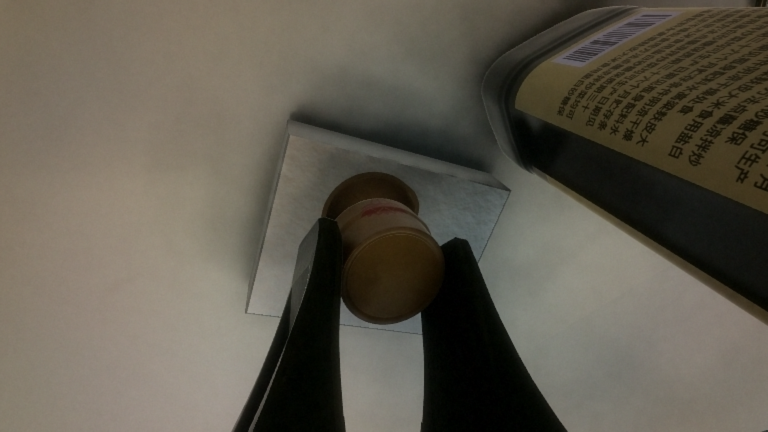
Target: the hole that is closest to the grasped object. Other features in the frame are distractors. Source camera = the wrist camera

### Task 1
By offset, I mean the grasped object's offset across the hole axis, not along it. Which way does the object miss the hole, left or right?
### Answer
left
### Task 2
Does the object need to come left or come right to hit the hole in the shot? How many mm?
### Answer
Right, 3 mm
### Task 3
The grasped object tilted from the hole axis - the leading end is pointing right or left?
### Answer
left
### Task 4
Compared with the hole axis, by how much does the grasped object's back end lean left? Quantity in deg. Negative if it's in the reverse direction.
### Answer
-5
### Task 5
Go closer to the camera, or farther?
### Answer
Farther.
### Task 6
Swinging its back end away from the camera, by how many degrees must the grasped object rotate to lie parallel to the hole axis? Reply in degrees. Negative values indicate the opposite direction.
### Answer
1
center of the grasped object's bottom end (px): (373, 244)
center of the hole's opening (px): (371, 218)
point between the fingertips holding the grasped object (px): (385, 242)
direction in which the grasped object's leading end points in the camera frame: [-0.29, -0.37, 0.88]
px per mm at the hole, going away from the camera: 2.3
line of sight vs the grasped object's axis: 30°
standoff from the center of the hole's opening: 27 mm
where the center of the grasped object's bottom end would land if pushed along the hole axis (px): (360, 211)
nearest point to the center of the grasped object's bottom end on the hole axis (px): (385, 252)
